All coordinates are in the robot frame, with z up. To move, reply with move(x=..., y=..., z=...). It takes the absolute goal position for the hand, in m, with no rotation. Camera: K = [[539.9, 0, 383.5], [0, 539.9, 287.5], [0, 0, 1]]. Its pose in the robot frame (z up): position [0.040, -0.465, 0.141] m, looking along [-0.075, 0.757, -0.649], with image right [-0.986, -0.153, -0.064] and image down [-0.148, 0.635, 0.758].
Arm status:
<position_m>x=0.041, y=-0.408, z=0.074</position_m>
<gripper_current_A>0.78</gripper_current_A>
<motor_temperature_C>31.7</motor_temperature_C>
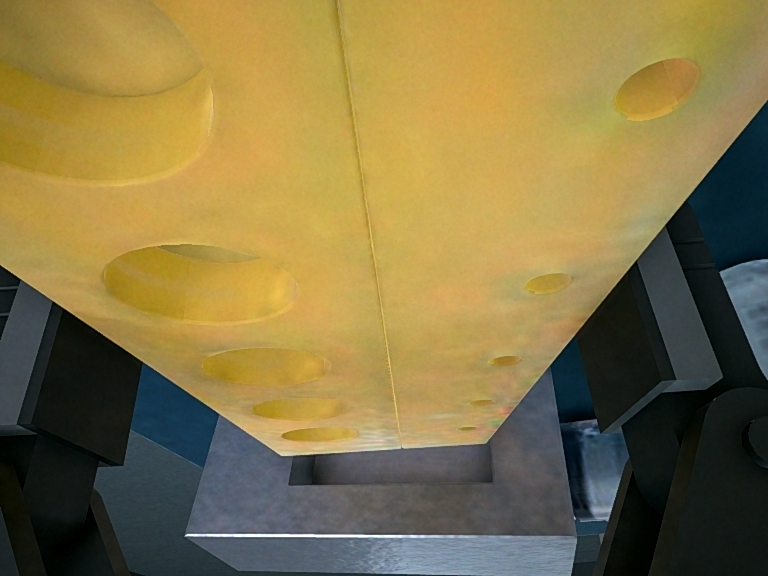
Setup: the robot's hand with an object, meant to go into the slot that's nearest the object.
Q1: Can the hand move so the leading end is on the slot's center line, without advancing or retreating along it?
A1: move(x=0.040, y=-0.408, z=0.082)
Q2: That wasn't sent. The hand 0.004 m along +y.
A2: move(x=0.041, y=-0.404, z=0.074)
